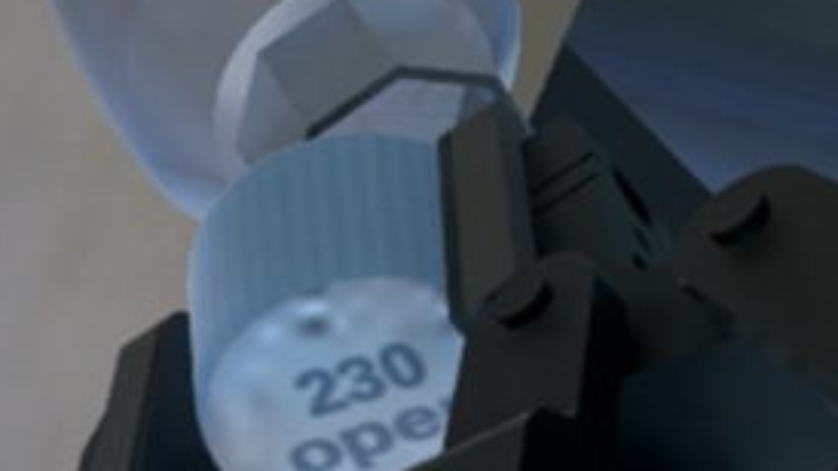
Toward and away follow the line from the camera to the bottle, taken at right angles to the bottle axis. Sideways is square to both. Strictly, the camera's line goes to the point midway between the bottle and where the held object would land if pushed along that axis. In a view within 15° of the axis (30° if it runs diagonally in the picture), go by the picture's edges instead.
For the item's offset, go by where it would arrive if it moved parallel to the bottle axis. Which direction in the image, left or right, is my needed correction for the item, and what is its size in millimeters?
Right, 9.5 mm
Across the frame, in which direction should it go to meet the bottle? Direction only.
right
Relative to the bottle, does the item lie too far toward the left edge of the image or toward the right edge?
It lies too far toward the left edge.
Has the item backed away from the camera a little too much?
Yes
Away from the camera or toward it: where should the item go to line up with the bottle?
Toward it
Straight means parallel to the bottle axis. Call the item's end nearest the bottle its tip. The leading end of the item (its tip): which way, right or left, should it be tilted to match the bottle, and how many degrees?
Left, 14.6°
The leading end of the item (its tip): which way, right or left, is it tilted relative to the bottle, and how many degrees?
Right, 14.6°
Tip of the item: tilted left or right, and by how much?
Right by 14.6°
